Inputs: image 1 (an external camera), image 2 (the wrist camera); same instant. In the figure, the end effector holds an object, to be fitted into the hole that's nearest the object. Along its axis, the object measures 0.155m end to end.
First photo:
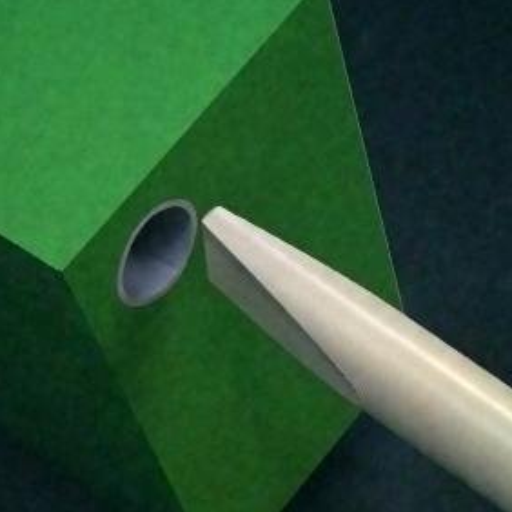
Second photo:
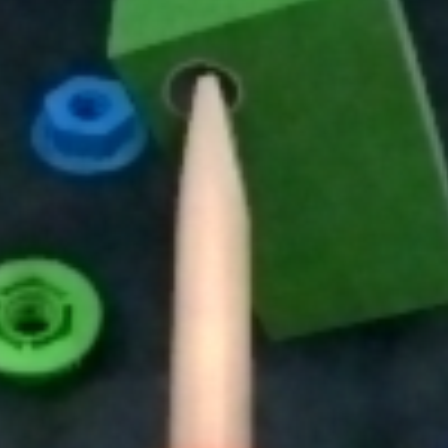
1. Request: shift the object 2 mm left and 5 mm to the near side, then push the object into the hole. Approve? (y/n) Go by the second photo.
No. That move goes the wrong way. Tilt the object's rear end 5° to the near side, pivoting on its leading end. Move the object 2 mm left and 5 mm to the far side. Then push it straight in.

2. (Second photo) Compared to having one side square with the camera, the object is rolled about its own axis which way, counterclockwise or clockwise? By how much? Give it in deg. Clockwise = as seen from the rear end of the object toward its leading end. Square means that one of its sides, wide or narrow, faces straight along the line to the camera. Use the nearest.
counterclockwise, 14°

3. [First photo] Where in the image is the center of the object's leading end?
(210, 241)

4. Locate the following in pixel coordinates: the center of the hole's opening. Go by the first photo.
(157, 253)

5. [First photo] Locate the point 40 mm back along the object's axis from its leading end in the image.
(464, 418)

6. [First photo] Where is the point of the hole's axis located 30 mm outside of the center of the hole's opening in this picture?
(342, 364)

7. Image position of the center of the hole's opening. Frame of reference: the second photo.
(202, 92)

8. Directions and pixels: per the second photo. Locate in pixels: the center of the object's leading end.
(215, 97)

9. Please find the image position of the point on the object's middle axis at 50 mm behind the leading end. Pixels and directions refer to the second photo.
(211, 333)

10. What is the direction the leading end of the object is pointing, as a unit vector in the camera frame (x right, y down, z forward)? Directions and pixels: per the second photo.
[0.01, -0.83, 0.55]

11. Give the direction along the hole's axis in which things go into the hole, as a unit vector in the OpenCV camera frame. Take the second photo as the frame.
[-0.01, -0.78, 0.63]

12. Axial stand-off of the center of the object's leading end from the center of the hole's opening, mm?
7 mm

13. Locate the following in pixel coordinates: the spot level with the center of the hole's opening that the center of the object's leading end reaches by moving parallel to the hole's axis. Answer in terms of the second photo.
(215, 74)

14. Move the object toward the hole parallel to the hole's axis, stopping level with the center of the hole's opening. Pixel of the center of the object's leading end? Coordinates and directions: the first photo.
(170, 217)
